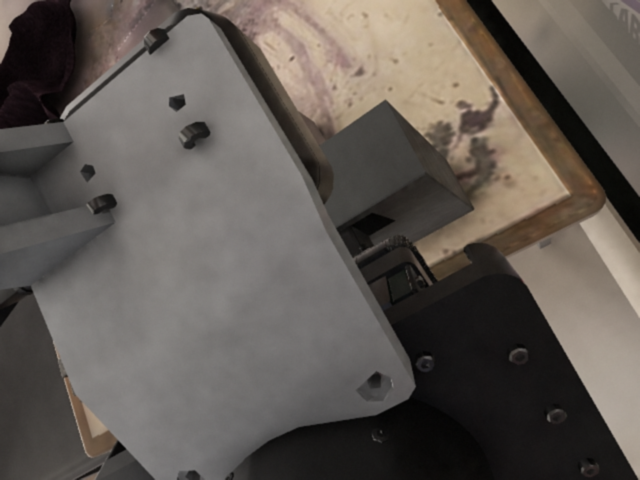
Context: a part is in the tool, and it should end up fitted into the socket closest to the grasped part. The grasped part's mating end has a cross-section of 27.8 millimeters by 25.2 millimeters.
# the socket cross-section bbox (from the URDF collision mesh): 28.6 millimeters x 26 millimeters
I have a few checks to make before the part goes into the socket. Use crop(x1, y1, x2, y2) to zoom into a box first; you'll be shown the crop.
crop(190, 150, 430, 390)
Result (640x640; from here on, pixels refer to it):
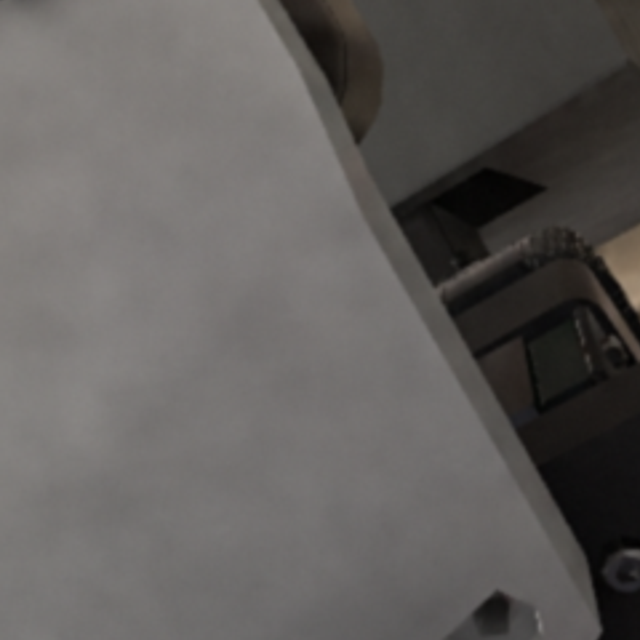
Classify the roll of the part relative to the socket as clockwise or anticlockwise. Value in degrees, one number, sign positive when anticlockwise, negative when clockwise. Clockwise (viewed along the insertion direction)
-8
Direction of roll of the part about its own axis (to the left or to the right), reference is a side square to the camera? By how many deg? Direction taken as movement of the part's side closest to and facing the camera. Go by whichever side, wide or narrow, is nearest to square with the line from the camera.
left, 14 degrees
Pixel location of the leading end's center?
(384, 250)
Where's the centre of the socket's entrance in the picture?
(449, 219)
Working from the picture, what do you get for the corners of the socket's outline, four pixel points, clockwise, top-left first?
(341, 253), (485, 167), (549, 188), (419, 263)
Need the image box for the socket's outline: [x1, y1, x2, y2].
[341, 167, 549, 263]
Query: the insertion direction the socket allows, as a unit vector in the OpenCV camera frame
[-0.40, -0.88, 0.27]
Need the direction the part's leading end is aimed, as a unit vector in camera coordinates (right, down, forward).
[-0.40, -0.87, 0.27]
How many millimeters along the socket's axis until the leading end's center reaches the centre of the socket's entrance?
0.1 mm
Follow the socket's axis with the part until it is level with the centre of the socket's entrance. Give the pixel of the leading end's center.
(384, 249)
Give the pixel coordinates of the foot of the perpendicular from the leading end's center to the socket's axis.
(450, 220)
